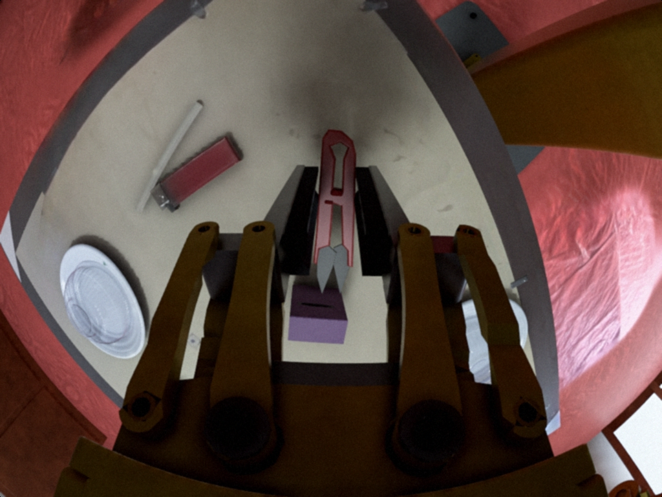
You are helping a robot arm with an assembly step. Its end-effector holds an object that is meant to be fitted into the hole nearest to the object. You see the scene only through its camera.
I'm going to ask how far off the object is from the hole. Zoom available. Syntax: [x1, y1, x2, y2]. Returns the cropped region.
[230, 170, 390, 330]
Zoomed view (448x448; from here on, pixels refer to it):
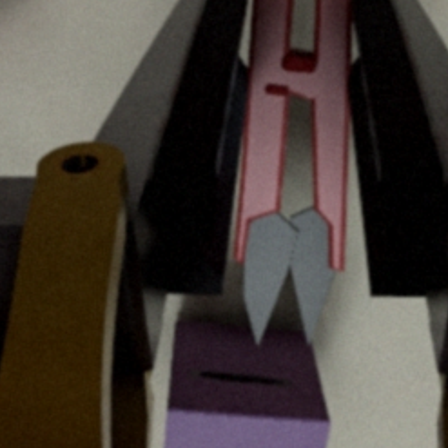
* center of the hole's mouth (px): (240, 378)
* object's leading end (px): (283, 346)
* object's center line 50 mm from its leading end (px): (295, 151)
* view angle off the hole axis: 59°
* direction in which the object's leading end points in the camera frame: [-0.05, 0.89, 0.46]
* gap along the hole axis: 12.5 mm
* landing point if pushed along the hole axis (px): (276, 390)
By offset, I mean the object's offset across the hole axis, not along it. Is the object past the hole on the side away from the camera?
No
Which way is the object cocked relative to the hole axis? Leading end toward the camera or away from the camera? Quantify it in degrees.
away, 9°
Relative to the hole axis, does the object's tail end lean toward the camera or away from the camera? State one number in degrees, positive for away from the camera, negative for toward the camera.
-9
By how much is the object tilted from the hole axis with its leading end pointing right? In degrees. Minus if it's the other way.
4
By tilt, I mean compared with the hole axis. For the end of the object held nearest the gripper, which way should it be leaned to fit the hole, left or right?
right
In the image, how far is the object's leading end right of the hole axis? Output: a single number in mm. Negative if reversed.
9.0
